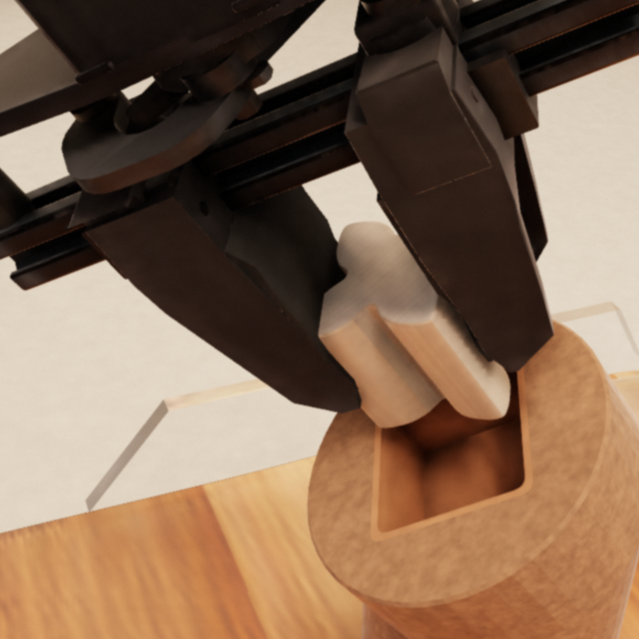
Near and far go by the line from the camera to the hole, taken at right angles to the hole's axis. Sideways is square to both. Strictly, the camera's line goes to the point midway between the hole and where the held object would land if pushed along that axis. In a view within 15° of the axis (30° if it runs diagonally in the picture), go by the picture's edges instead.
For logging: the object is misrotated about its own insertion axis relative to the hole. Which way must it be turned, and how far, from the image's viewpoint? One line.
counterclockwise 16.9 degrees
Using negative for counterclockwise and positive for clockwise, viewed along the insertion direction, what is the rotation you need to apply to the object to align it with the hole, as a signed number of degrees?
-16.9°
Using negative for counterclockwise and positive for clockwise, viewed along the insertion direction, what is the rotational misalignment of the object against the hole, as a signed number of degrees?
+16.9°
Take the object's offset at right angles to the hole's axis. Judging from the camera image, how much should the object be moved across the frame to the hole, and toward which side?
9.4 mm toward the left
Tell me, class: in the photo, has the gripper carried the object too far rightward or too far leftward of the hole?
It has carried it too far rightward.
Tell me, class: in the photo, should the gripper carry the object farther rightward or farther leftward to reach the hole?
It should carry it farther leftward.
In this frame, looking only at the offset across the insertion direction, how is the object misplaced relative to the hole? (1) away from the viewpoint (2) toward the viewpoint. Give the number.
1
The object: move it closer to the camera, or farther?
Closer
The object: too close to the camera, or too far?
Too far
